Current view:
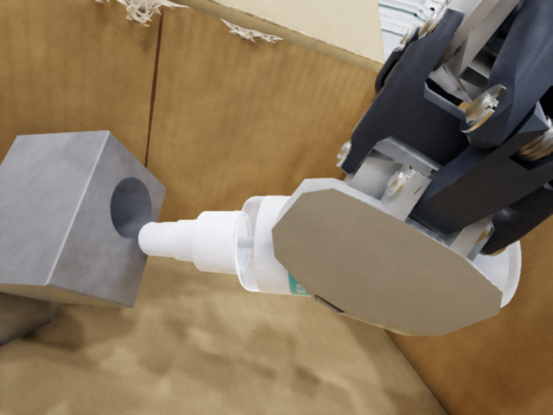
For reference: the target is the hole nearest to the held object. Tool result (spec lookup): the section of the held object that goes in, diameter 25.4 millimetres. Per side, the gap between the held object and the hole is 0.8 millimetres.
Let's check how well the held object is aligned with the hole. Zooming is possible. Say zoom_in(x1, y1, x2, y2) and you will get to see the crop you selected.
zoom_in(70, 130, 310, 370)
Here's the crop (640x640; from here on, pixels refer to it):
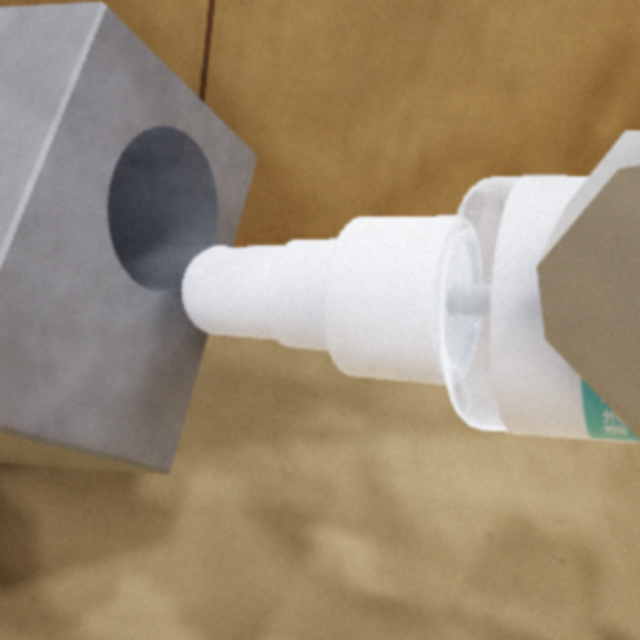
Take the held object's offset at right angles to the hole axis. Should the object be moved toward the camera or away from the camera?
toward the camera
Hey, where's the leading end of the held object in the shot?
[207, 289]
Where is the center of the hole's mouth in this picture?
[168, 209]
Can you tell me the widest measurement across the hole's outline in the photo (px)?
166
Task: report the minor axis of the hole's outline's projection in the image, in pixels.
110
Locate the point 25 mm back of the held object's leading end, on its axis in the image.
[345, 295]
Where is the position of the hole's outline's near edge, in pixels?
[107, 204]
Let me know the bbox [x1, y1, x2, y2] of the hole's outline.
[107, 126, 217, 292]
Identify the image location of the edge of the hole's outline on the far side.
[217, 213]
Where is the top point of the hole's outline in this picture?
[171, 126]
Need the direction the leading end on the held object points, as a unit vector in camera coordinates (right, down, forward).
[-0.98, -0.02, 0.20]
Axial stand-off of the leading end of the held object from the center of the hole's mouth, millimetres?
3 mm
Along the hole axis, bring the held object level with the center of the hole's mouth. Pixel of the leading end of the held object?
[191, 288]
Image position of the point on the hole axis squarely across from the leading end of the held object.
[184, 209]
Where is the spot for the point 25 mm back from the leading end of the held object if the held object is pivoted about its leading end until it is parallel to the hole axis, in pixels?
[344, 292]
